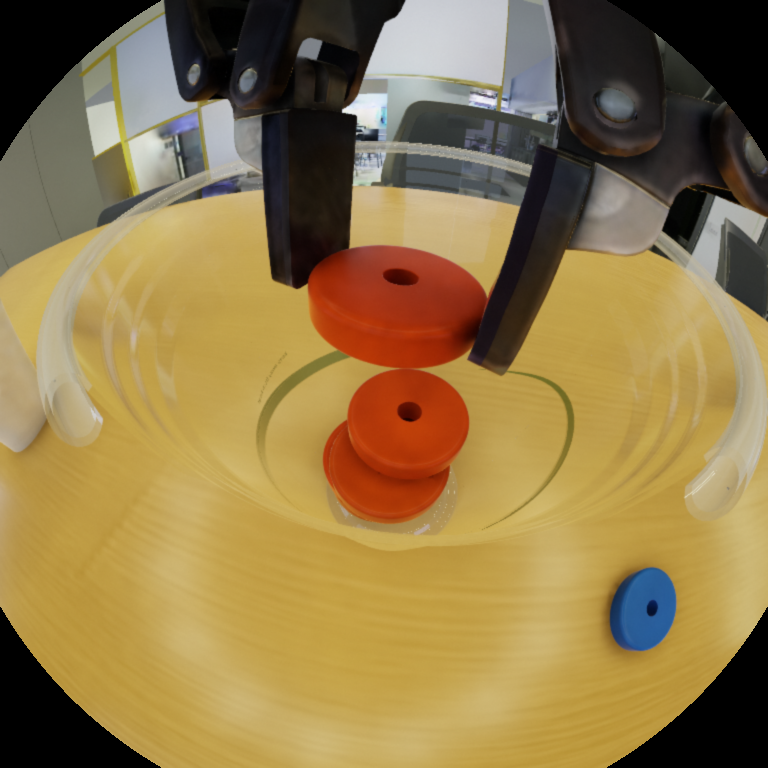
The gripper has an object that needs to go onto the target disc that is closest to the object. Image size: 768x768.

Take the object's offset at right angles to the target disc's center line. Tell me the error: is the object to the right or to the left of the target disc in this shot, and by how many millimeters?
To the left, 6.2 millimeters
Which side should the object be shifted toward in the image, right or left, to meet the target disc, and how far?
Right, 6.2 mm
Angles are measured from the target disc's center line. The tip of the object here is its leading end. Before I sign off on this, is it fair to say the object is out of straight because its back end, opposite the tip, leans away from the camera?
Yes
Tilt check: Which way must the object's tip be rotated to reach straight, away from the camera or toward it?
The tip must be rotated 2° away from the camera.
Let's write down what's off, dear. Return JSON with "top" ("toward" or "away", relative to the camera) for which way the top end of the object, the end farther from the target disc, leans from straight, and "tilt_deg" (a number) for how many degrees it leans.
{"top": "away", "tilt_deg": 2}
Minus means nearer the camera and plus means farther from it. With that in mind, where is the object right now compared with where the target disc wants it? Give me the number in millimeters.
+0.9 mm
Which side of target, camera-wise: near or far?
Far.
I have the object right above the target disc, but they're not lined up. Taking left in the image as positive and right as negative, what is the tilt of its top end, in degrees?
-4°
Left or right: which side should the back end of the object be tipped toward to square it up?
Left
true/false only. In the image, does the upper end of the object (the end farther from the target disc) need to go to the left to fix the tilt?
true
